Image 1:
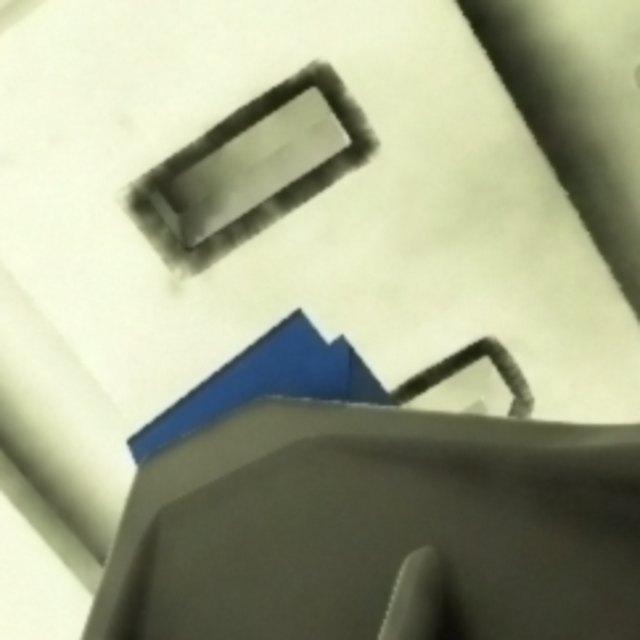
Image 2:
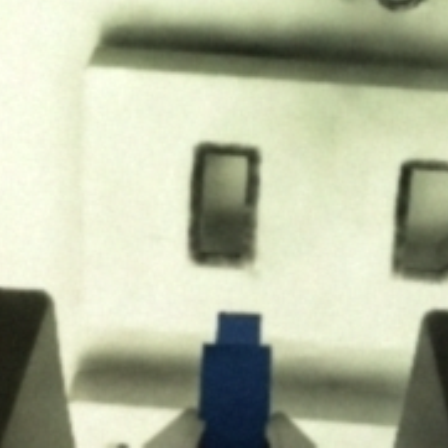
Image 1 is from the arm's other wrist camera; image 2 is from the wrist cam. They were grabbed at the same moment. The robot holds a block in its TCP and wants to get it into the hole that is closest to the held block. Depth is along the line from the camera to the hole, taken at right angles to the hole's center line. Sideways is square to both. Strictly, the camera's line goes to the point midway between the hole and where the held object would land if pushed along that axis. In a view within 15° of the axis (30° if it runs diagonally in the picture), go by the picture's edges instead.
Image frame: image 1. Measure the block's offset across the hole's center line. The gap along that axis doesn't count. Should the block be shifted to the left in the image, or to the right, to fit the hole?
It should be shifted to the right.
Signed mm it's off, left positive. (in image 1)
8.0 mm
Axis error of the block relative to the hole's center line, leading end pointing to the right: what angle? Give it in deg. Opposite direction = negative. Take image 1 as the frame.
-7
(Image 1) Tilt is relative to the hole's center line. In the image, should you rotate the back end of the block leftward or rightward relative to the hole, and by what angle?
Leftward, 7°
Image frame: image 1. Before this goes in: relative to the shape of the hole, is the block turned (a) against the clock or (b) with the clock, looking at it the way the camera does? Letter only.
a
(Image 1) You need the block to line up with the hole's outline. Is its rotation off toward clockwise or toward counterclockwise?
It's off toward counterclockwise.
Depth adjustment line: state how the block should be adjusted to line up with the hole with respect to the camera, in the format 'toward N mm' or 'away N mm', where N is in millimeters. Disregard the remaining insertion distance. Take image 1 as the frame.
toward 6.8 mm
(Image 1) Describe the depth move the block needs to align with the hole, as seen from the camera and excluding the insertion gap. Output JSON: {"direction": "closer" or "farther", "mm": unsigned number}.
{"direction": "closer", "mm": 6.8}
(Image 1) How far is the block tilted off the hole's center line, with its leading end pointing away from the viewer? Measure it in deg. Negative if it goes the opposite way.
2
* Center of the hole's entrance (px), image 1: (249, 171)
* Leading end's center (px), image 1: (232, 400)
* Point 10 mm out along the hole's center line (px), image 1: (265, 210)
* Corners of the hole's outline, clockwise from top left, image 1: (145, 197), (315, 83), (354, 145), (187, 254)
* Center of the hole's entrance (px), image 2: (223, 206)
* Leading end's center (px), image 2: (238, 371)
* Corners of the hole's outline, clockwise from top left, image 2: (204, 153), (248, 156), (241, 257), (198, 254)
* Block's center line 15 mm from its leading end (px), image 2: (234, 434)
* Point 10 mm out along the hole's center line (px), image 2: (219, 238)
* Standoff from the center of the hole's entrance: 29.7 mm
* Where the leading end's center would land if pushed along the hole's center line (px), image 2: (246, 257)
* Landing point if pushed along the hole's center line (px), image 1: (193, 259)
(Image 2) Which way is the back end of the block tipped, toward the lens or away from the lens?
Toward the lens
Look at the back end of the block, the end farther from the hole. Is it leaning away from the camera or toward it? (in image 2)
Toward it
